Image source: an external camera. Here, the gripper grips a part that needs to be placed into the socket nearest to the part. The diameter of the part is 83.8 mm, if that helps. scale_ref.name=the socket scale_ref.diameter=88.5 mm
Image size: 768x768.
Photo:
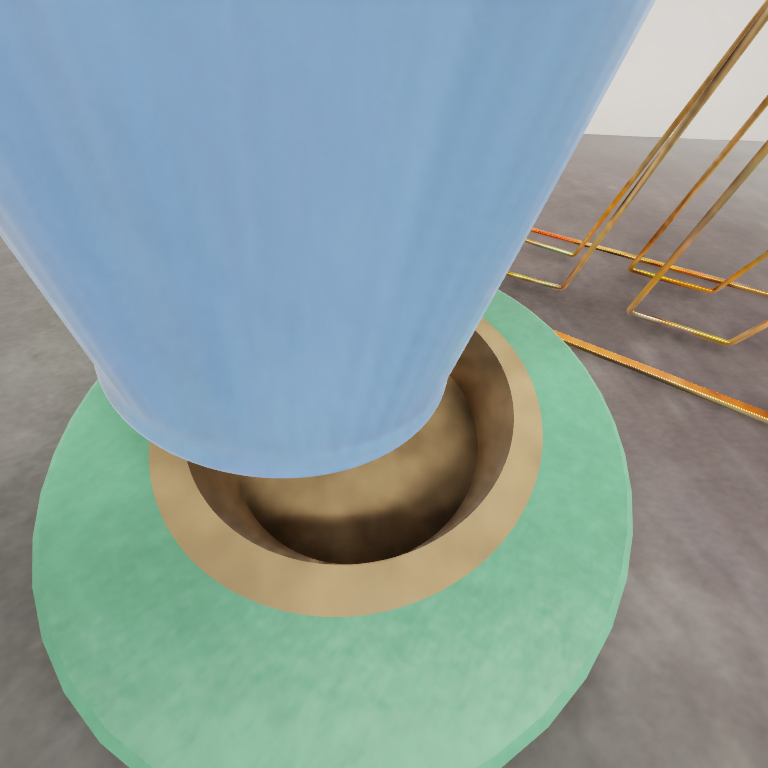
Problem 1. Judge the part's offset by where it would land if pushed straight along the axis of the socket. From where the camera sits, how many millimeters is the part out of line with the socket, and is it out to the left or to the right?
10.8 mm, to the left

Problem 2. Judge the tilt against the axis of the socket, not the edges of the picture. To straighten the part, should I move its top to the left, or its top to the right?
Top to the left

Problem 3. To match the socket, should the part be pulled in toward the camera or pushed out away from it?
Pulled in

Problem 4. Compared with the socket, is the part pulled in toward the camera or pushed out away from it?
Pushed out

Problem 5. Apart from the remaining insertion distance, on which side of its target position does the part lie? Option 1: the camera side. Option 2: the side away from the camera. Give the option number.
2
